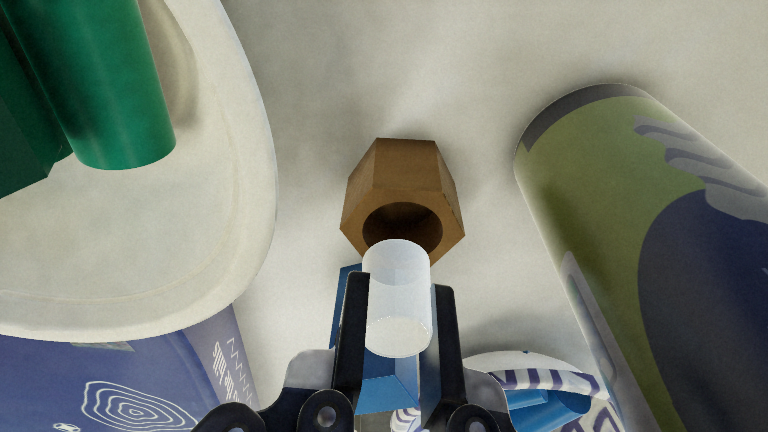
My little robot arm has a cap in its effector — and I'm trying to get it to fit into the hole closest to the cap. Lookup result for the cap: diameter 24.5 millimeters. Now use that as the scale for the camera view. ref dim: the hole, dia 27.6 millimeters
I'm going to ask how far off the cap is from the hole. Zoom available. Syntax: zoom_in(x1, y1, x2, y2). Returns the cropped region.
zoom_in(280, 150, 550, 420)
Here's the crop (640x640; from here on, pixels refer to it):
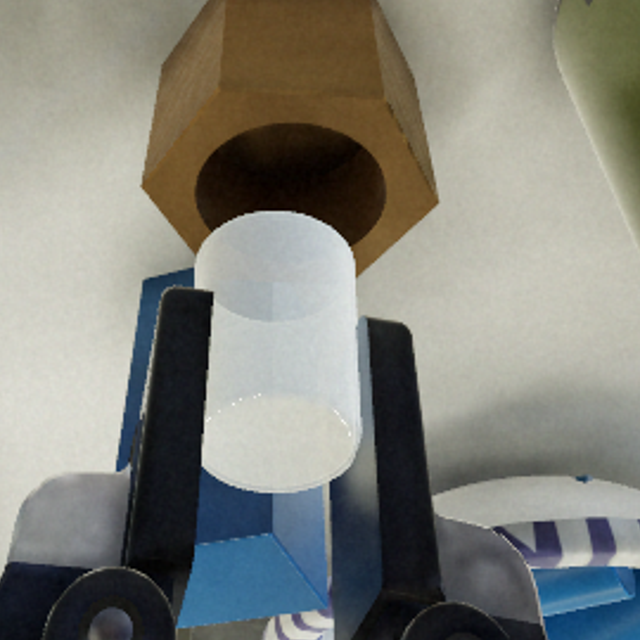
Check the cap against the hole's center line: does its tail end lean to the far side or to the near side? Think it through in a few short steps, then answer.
If it were straight, the cap would be seen about 48° from end-on
It's seen about 44° from end-on
Its tail end leans 48 - 44 = 4° to the near side, so its leading end points to the far side
Final answer: Near side
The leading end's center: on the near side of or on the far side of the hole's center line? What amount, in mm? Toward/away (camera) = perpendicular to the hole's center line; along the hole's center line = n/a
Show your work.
Leading end at [274, 270], hole at [290, 197]
Gap along the axis ≈ 1.4 mm
Pushed straight in, it lands at [274, 263]
Its miss has a component of 66.2 px to the far side
Scale that way ≈ 4.68 px/mm
Offset = 66.2 / 4.68 = 14.1 mm
Final answer: Far side, 14.1 mm
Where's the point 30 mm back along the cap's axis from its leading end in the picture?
[276, 437]
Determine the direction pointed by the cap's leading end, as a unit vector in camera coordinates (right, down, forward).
[0.02, -0.60, 0.80]
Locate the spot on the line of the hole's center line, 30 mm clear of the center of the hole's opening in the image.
[292, 371]
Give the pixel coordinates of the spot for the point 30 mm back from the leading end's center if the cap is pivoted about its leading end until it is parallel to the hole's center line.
[273, 445]
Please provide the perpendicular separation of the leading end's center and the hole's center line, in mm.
14.4 mm
